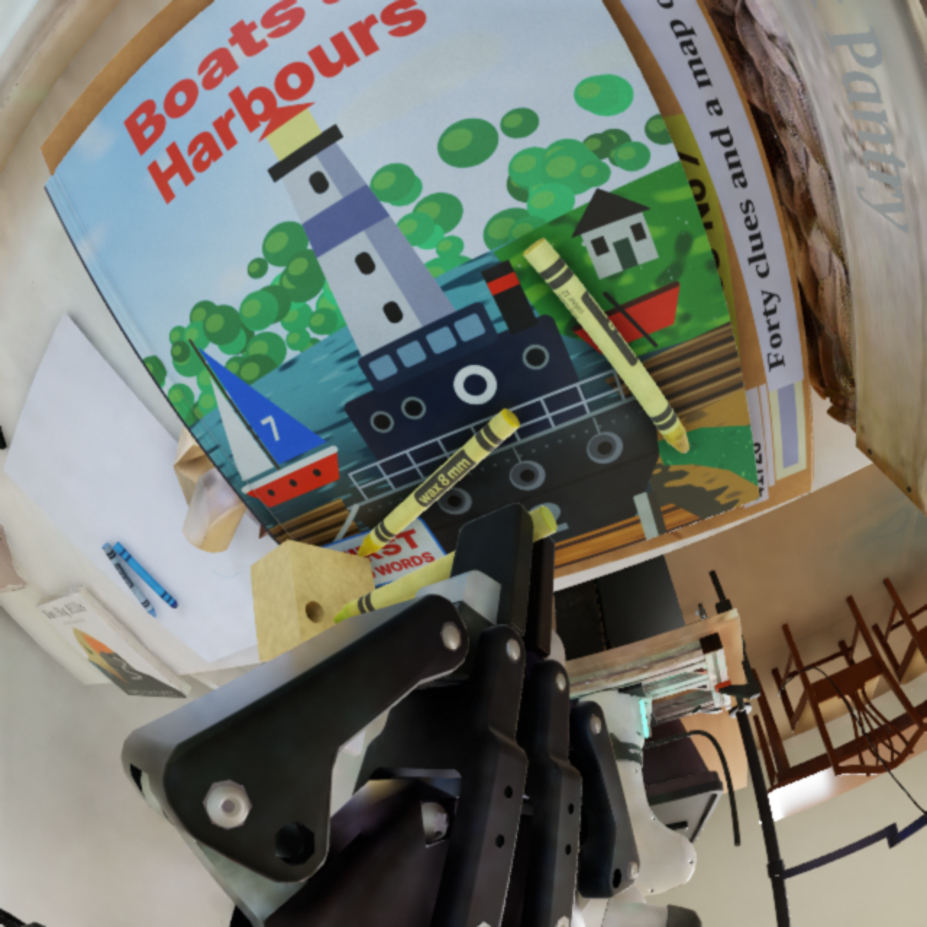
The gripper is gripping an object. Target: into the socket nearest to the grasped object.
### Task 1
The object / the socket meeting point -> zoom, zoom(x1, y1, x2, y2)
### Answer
zoom(270, 550, 420, 700)
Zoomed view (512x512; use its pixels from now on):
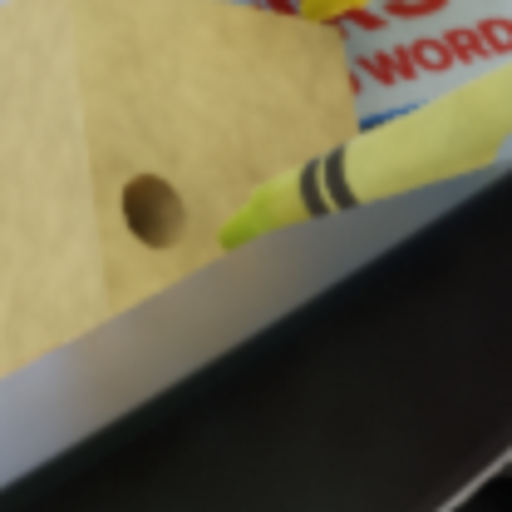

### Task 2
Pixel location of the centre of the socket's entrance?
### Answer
(154, 211)

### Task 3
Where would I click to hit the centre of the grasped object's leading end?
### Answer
(224, 241)

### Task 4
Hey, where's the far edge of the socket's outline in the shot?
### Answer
(180, 199)

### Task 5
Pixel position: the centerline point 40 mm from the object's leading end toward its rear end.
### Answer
(486, 121)

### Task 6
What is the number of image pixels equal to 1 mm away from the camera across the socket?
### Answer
6.7

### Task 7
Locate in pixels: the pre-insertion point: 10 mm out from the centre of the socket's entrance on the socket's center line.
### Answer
(210, 183)

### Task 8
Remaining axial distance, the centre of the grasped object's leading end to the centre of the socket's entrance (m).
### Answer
0.003 m

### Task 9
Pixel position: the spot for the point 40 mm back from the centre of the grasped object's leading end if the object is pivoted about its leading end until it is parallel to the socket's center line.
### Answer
(489, 115)

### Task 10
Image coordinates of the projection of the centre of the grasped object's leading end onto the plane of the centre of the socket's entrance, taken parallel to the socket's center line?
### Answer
(209, 248)

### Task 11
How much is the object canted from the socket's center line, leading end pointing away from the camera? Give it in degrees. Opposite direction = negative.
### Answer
1

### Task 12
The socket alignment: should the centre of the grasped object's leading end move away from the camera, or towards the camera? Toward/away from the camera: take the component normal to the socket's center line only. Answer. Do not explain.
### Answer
Towards
